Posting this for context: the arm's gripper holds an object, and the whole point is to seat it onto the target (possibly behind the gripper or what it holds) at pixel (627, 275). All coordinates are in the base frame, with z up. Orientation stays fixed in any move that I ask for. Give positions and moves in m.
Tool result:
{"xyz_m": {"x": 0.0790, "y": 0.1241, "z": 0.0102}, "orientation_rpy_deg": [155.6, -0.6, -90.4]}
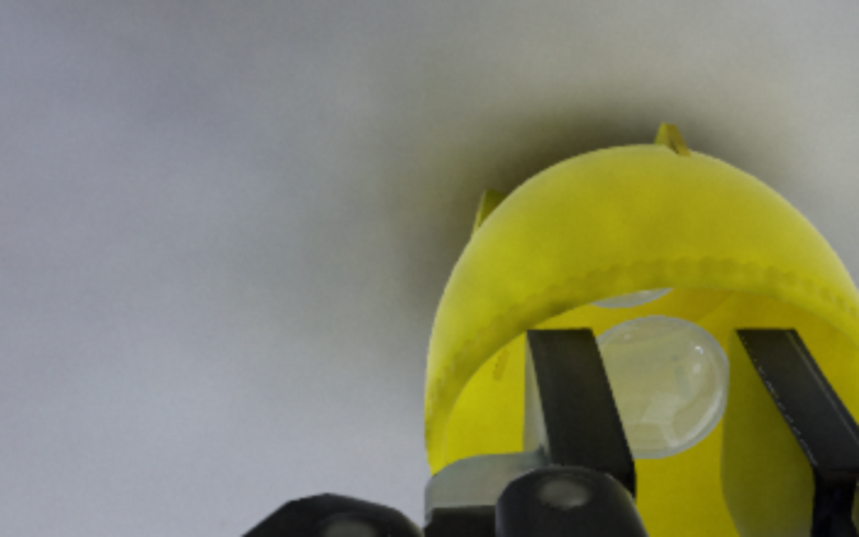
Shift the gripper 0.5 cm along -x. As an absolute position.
{"x": 0.0740, "y": 0.1241, "z": 0.0102}
